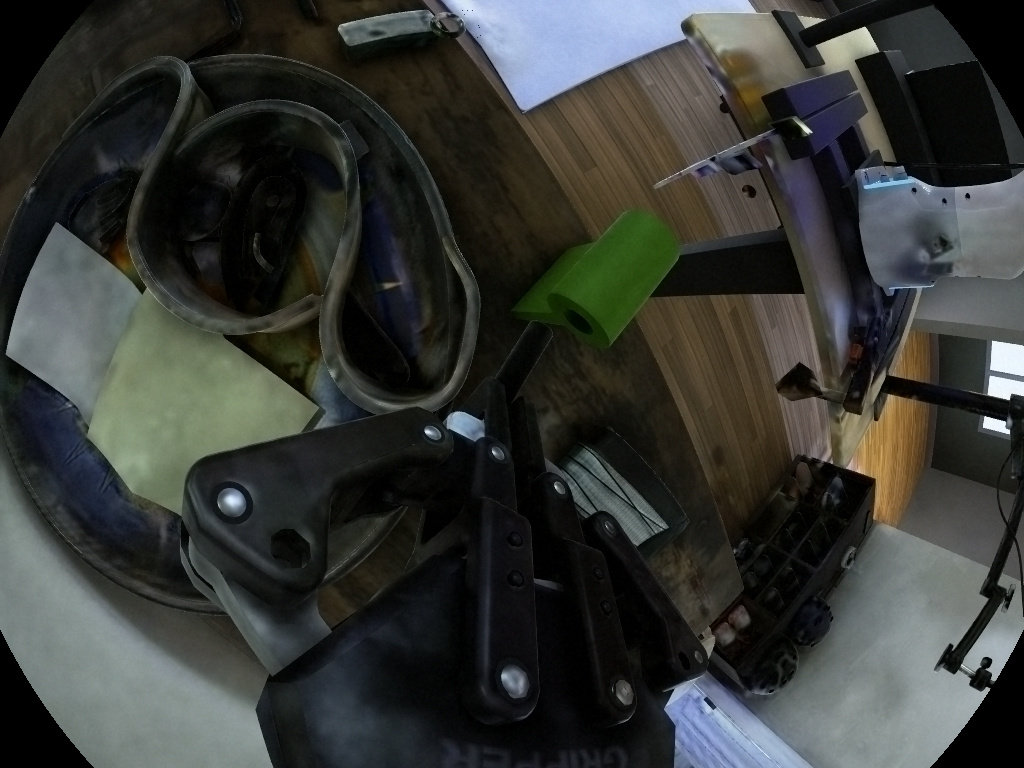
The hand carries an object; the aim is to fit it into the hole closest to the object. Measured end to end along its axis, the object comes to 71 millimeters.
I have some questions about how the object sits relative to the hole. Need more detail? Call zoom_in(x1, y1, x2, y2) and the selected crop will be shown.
zoom_in(460, 250, 630, 420)
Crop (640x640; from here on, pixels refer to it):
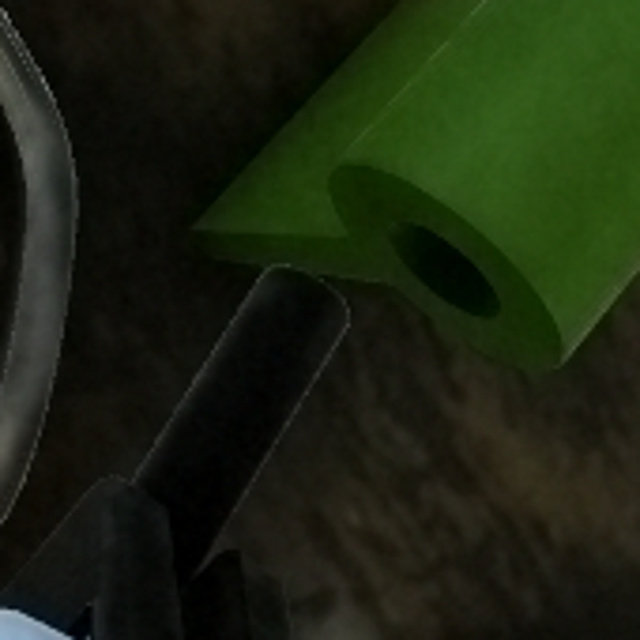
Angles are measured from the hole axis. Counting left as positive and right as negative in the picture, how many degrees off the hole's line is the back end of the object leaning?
-9°
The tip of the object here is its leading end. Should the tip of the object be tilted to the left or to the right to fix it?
The tip should be tilted to the right.
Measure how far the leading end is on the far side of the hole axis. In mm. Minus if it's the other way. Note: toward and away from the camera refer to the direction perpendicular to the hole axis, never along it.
-3.0
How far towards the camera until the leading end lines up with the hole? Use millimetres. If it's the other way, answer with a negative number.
-3.0
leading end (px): (313, 285)
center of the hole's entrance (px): (443, 270)
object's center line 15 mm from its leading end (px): (235, 411)
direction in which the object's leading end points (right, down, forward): [0.53, -0.85, 0.07]
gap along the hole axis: 11.2 mm
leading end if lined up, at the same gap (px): (376, 349)
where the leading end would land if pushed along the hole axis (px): (383, 206)
